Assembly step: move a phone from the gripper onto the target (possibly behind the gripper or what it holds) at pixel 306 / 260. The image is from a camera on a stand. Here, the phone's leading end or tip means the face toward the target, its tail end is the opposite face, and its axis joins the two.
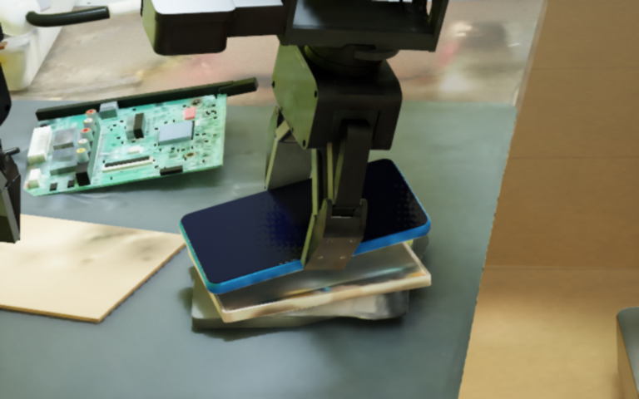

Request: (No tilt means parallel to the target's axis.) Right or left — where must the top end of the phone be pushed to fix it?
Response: It must be pushed to the right.
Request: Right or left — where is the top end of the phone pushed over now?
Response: It is pushed over to the left.
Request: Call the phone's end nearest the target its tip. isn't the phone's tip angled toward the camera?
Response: no
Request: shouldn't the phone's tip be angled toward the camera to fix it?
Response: yes
